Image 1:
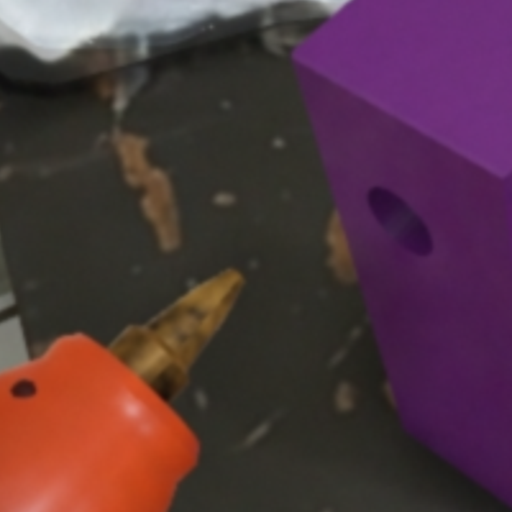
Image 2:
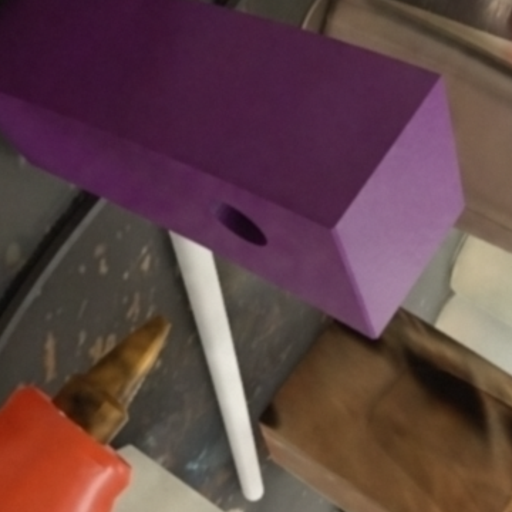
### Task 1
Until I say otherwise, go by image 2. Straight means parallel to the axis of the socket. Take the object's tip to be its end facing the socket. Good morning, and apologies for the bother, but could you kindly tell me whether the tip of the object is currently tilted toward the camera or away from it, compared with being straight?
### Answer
Toward
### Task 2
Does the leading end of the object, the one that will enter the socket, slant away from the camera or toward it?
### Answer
toward
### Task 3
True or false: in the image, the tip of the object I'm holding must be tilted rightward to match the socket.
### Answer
False
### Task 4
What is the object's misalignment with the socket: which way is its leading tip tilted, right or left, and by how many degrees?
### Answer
Right, 3 degrees
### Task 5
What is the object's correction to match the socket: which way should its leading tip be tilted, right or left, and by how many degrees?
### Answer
Left, 3 degrees
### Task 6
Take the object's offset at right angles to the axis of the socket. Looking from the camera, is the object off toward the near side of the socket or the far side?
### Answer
Near side
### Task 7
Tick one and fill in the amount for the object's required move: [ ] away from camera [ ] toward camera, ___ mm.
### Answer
Away from camera, 9.2 mm
